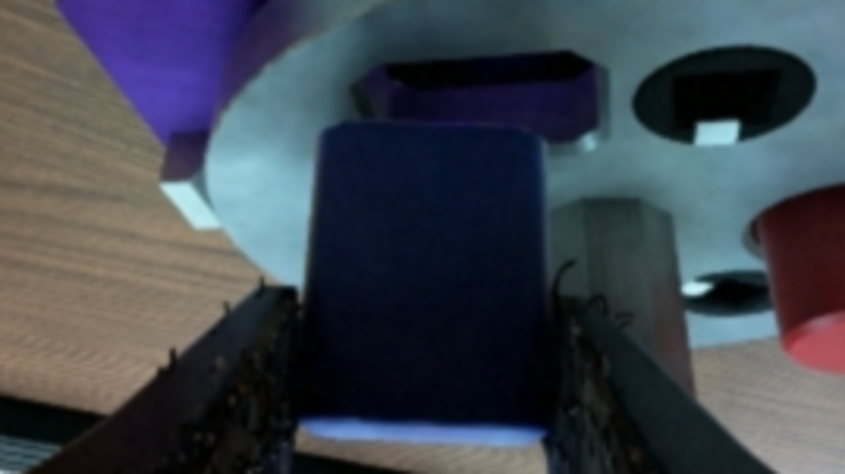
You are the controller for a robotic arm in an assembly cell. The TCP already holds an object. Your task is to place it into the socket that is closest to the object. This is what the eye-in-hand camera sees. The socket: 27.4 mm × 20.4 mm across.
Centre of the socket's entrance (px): (483, 113)
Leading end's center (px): (430, 150)
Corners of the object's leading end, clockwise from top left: (315, 114), (550, 122), (529, 181), (330, 174)
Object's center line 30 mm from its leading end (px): (422, 415)
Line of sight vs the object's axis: 68°
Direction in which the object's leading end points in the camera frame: [0.04, -0.90, 0.43]
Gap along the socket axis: 4 mm
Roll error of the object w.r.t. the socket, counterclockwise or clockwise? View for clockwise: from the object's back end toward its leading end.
Clockwise
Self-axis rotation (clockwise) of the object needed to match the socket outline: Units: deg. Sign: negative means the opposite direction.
-11
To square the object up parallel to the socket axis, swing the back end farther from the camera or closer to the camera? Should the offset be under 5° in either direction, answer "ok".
Closer
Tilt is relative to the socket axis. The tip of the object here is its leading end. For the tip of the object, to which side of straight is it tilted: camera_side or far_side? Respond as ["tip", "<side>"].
["tip", "camera_side"]
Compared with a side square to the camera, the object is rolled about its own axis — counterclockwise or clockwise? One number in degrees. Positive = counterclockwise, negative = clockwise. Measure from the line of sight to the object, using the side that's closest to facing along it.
0
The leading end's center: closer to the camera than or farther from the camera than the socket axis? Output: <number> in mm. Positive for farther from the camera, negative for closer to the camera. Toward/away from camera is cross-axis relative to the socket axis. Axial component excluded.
+3
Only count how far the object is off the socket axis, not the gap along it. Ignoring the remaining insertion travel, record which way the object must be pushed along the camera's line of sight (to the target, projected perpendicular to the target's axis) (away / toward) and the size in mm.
Toward, 3 mm
